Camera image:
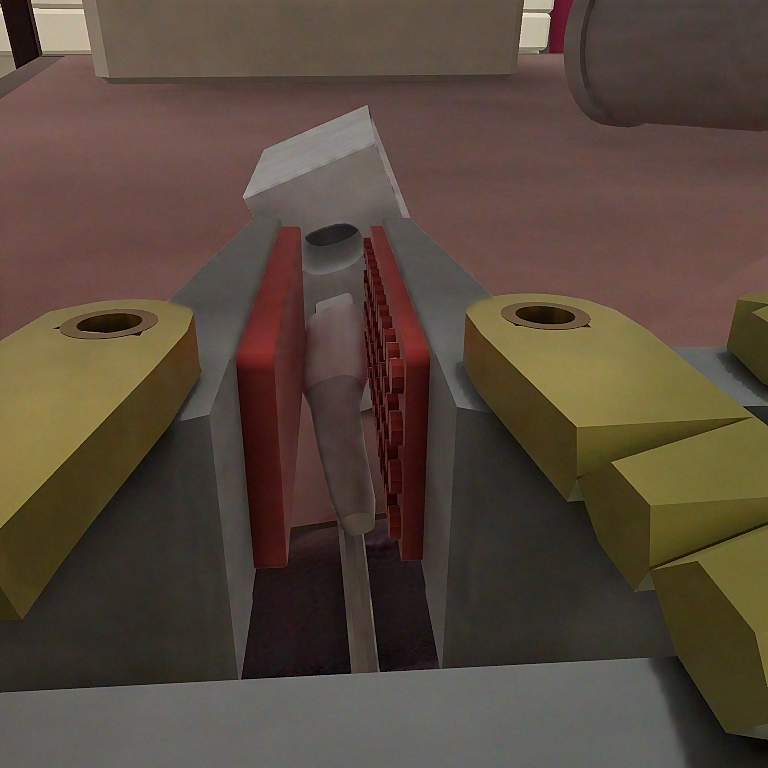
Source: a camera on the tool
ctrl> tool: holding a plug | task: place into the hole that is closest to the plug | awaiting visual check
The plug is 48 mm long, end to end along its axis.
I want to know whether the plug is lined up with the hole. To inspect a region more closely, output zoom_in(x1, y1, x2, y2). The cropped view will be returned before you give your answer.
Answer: zoom_in(190, 160, 480, 450)
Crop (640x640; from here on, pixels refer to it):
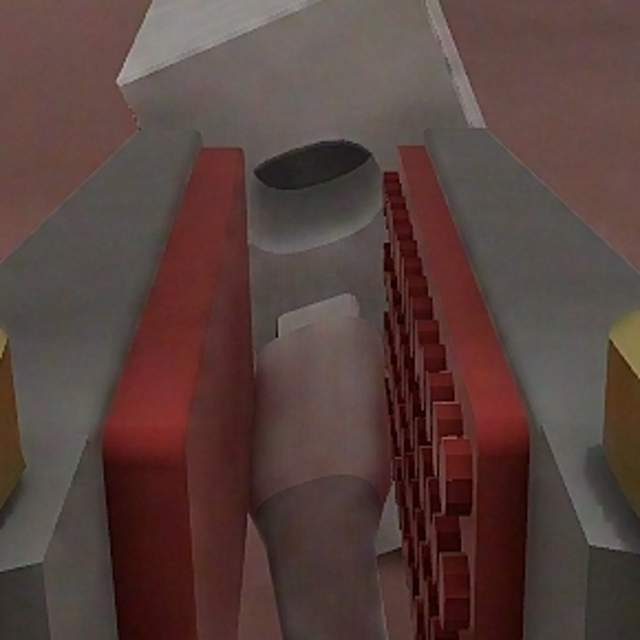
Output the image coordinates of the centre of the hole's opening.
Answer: x=309, y=197
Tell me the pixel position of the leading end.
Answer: x=317, y=310
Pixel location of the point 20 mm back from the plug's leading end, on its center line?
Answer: x=325, y=449
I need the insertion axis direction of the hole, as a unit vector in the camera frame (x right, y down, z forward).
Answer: [-0.06, -0.52, 0.86]
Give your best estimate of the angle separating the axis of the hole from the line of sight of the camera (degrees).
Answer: 20
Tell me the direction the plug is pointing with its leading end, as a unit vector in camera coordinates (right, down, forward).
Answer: [-0.09, -0.59, 0.80]
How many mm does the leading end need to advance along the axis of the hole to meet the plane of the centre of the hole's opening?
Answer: 11 mm
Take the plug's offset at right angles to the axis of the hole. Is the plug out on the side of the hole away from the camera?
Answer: Yes
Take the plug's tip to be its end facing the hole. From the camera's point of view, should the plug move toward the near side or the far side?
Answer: Toward the near side.
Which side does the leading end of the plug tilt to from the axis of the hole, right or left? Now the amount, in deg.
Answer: 2° left
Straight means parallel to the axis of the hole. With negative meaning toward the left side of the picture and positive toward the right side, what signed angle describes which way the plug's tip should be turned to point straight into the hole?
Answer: +2°
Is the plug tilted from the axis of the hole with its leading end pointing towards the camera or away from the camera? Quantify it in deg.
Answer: 5° towards
